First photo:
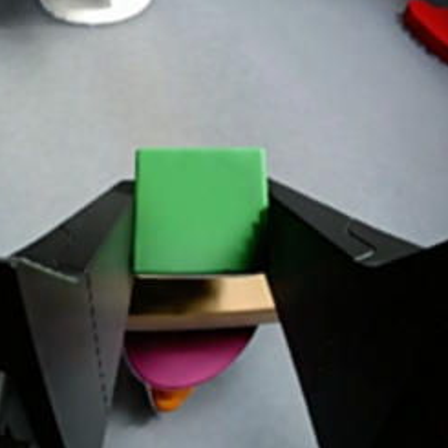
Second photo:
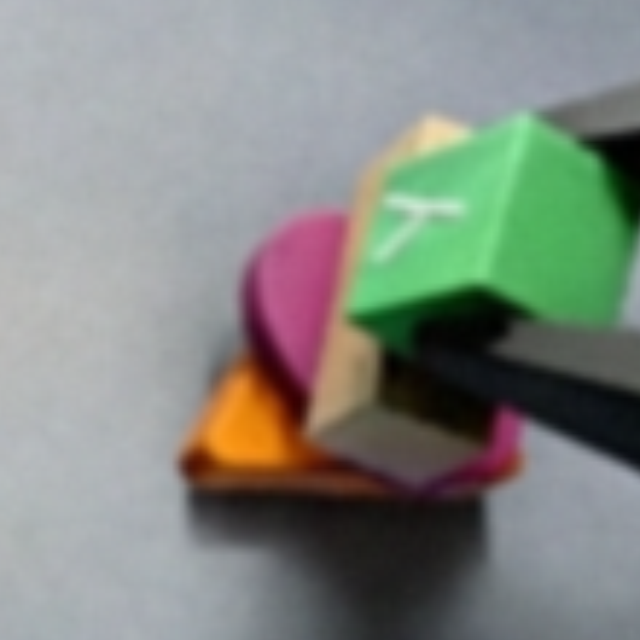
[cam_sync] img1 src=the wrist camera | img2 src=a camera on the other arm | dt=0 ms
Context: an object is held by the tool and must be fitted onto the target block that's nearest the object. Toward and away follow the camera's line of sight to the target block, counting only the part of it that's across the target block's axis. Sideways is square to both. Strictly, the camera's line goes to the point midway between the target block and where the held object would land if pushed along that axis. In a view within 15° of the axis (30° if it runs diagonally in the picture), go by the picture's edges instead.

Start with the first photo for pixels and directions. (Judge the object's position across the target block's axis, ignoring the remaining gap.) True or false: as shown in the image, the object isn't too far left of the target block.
False
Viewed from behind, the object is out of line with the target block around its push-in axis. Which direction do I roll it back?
Counterclockwise
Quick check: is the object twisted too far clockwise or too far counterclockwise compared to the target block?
clockwise
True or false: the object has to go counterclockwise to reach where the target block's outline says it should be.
True.
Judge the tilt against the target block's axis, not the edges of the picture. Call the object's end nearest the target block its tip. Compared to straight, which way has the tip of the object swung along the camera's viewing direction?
Away from the camera
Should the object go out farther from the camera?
No
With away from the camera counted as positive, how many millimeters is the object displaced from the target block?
6 mm
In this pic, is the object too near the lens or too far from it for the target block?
Too far
